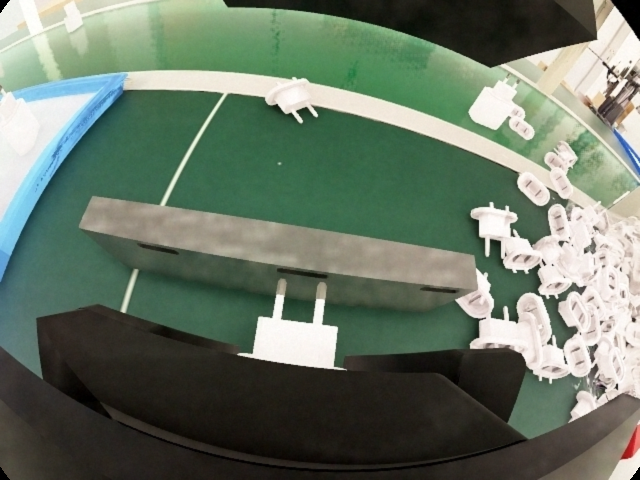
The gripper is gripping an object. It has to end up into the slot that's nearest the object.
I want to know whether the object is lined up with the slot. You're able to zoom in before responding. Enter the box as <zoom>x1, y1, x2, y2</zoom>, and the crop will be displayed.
<zoom>260, 260, 420, 420</zoom>
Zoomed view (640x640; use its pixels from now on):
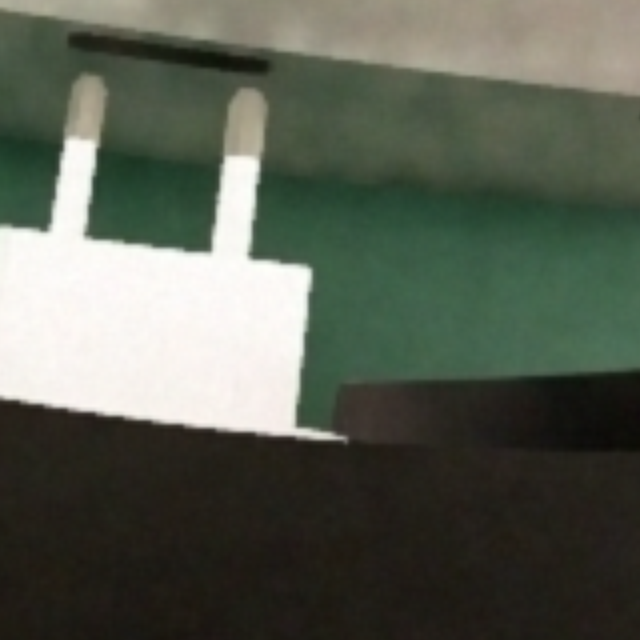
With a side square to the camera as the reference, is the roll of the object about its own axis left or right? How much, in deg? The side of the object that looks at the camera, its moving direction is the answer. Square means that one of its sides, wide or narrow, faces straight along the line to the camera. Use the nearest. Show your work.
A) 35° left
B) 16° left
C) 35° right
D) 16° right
Across its leading end, its midline runs from (77, 74) to (265, 91)
Square to the camera, that would run from (72, 69) to (266, 97)
So it's rolled about 16° left
Answer: B
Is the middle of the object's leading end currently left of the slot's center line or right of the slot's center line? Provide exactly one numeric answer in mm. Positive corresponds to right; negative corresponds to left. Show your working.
Leading end at (169, 83), slot at (169, 54)
Gap along the axis ≈ 3.3 mm
Pushed straight in, it lands at (172, 54)
Its miss has a component of 3.6 px right
Scale that way ≈ 9.32 px/mm
Offset = 3.6 / 9.32 = 0.4 mm
Answer: 0.4
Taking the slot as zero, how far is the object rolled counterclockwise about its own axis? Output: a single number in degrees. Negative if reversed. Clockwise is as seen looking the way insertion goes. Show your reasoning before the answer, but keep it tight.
Across its leading end, its midline runs from (77, 74) to (265, 91)
Matched to the slot, that would run from (71, 67) to (265, 97)
So it's rolled about 19° counterclockwise
Answer: 19
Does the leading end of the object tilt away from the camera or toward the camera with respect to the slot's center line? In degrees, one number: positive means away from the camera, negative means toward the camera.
-6
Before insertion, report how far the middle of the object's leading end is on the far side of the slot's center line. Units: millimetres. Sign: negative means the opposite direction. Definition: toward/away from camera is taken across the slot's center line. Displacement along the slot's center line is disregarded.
-0.1
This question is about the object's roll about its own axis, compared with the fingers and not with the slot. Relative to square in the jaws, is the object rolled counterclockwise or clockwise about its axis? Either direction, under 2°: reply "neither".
counterclockwise
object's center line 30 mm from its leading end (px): (130, 364)
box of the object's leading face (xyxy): [71, 70, 268, 95]
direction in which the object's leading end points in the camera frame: [0.12, -0.93, 0.34]
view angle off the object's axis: 79°
